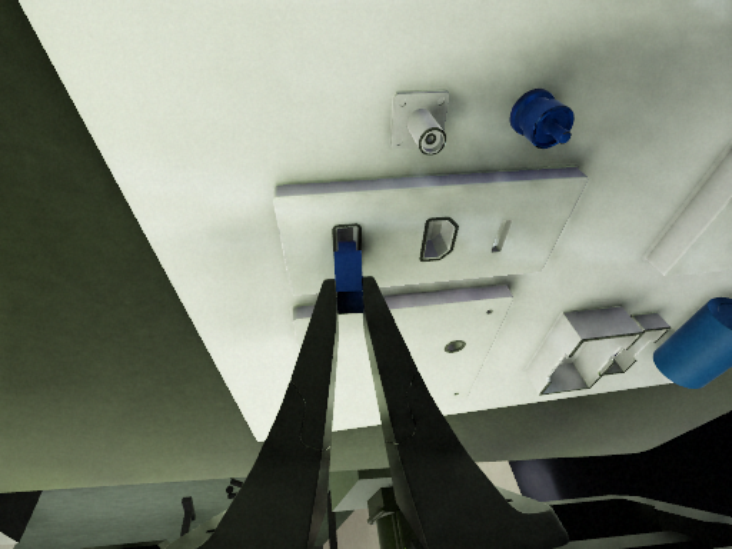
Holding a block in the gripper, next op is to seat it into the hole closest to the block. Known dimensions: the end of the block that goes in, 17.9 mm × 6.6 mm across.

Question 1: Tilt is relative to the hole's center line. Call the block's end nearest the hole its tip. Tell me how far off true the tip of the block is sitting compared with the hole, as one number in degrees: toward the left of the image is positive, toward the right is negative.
-3°
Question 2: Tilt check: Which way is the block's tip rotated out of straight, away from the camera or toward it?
The tip is rotated 10° away from the camera.
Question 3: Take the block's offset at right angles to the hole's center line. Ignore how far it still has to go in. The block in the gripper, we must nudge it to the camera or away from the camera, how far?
To the camera, 3.5 mm.
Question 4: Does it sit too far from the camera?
Yes.
